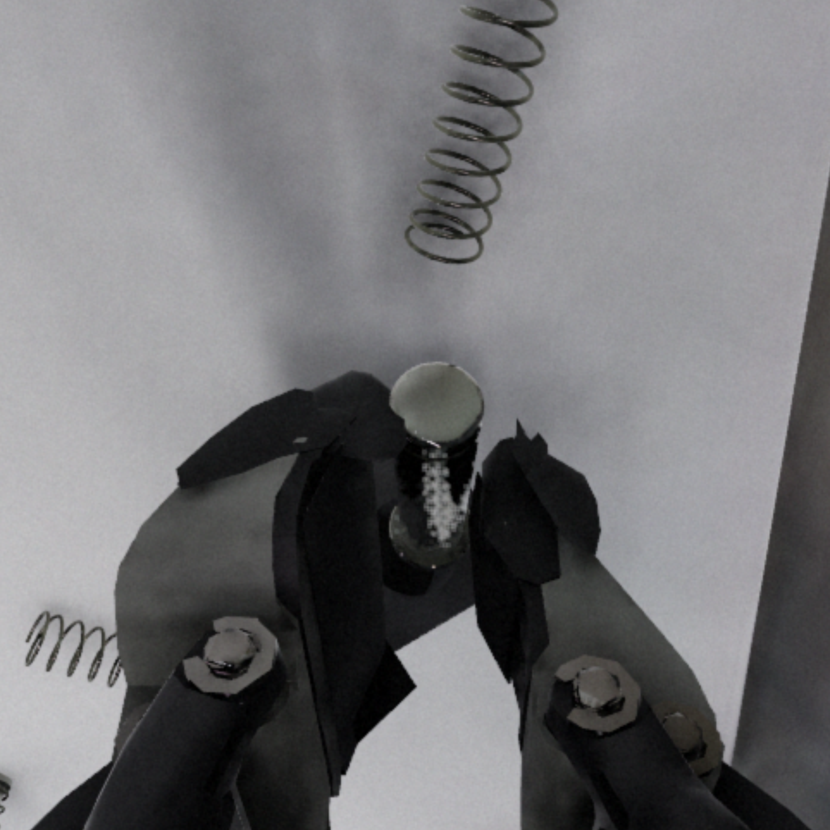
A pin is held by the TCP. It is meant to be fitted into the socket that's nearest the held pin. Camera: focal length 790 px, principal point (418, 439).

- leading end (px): (431, 530)
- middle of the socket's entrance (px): (412, 545)
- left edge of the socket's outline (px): (363, 542)
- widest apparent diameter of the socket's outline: 100 px
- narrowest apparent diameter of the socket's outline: 94 px
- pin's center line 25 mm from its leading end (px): (432, 488)
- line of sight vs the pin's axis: 16°
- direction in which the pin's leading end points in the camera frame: [0.00, 0.38, 0.93]
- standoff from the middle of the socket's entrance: 12.3 mm
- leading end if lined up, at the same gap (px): (429, 531)
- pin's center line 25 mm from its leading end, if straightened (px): (476, 495)
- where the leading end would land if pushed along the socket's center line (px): (413, 544)
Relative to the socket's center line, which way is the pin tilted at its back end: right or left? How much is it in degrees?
16° left
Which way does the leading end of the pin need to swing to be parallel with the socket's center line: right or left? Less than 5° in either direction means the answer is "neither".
left
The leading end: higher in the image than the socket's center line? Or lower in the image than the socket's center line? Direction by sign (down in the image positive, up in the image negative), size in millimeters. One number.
-0.2
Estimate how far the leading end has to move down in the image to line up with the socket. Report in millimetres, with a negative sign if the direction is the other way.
+0.2
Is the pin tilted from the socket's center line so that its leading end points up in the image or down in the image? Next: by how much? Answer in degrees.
2° down
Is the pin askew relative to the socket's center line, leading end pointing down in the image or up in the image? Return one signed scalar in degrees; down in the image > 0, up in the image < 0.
+2
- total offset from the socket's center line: 0.4 mm
